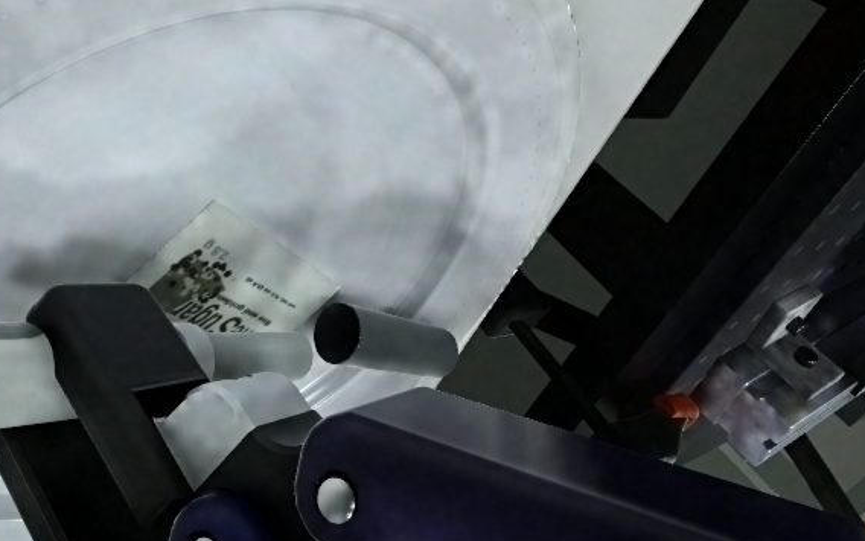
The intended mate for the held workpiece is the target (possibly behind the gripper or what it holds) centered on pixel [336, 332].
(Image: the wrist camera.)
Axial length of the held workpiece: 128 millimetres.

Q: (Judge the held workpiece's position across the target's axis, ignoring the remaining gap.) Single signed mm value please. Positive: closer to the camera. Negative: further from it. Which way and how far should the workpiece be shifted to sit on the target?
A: 1.7
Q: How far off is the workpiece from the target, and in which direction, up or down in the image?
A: 6.8 mm down
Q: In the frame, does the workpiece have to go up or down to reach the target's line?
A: It has to go up in the frame.
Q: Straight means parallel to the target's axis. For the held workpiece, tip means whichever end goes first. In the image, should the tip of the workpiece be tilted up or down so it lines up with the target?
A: down
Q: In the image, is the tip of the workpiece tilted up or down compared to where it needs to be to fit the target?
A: up
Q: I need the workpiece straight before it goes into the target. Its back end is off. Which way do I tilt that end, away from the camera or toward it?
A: Away from the camera.
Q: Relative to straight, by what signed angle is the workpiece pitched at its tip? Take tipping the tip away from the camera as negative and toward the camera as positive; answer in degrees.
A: -10°
